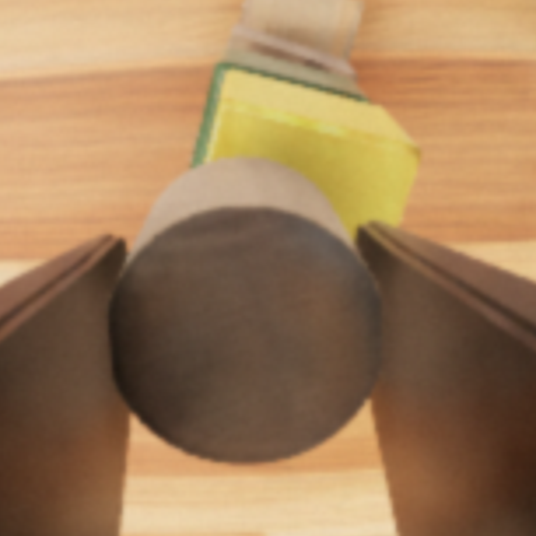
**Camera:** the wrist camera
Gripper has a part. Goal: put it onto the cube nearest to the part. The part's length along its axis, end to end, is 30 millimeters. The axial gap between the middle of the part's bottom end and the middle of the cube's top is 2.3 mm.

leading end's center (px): (242, 257)
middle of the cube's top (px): (296, 223)
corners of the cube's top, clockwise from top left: (219, 96), (426, 148), (363, 335), (173, 294)
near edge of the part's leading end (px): (233, 155)
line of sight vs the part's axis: 17°
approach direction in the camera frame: [-0.02, -0.36, 0.93]
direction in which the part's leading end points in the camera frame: [-0.04, -0.26, 0.96]
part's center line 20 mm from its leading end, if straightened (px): (241, 326)
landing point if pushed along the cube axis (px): (242, 251)
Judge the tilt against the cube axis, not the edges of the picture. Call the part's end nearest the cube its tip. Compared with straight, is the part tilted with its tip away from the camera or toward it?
It's tilted with its tip away from the camera.
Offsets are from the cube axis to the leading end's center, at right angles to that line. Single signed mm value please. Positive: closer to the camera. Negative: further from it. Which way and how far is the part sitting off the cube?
-4
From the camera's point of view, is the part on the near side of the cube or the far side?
The far side.
